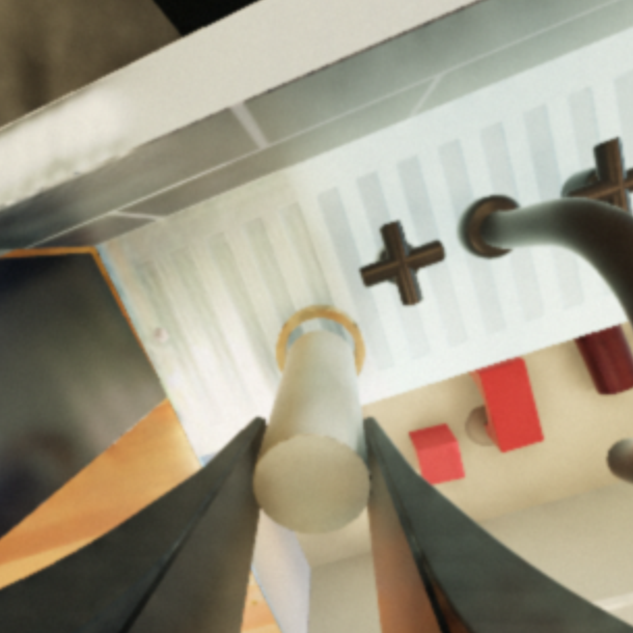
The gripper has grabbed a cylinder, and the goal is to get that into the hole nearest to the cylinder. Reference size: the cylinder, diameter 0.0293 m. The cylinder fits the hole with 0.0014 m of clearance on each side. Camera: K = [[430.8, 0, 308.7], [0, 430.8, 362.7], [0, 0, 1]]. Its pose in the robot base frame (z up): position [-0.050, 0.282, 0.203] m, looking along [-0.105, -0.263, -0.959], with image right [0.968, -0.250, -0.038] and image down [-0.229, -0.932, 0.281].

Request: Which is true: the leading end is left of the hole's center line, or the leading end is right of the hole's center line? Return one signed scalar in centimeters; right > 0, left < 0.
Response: 0.0

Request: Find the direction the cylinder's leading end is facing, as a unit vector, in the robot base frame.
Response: [0.03, 0.07, -1.00]

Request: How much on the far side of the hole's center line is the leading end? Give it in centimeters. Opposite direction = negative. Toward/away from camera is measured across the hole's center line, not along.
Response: +0.2

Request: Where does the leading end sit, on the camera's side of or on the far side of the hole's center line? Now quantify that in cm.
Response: Far side, 0.2 cm

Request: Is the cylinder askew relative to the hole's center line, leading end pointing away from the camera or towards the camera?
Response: Towards

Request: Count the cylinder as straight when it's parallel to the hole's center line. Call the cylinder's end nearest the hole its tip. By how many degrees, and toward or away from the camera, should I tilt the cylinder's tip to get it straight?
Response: 4 degrees, away from the camera.
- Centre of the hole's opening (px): [320, 353]
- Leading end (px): [320, 362]
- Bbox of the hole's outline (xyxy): [284, 318, 356, 387]
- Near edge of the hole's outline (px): [322, 318]
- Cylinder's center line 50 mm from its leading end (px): [316, 415]
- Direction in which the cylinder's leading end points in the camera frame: [0.05, -0.35, 0.94]

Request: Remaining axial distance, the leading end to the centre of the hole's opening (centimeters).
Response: Hard to tell from this far: probably 0 to 2.1 cm. A closer look would help.
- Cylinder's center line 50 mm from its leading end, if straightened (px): [318, 405]
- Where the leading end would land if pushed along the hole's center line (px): [320, 357]
